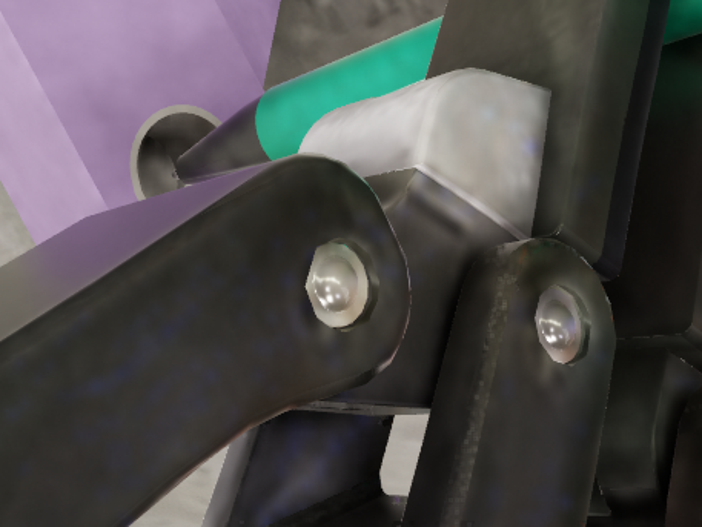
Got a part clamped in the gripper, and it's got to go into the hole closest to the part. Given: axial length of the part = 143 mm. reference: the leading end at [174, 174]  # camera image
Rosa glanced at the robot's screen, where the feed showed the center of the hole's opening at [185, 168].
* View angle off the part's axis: 38°
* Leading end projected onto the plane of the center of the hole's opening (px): [169, 176]
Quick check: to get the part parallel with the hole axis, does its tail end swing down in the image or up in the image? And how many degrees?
Down, 4°
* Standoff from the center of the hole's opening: 2 mm
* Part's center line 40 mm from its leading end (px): [381, 93]
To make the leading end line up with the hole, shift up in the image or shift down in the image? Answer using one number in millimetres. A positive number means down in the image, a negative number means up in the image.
0
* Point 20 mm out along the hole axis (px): [260, 147]
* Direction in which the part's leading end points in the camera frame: [-0.62, 0.35, 0.70]
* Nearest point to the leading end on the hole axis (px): [191, 166]
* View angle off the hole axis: 28°
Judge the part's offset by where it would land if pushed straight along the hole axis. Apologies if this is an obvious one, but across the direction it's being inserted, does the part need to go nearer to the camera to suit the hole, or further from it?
further
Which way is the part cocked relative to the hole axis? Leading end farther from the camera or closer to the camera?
Closer
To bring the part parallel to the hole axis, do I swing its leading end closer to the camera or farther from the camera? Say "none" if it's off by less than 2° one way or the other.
Farther
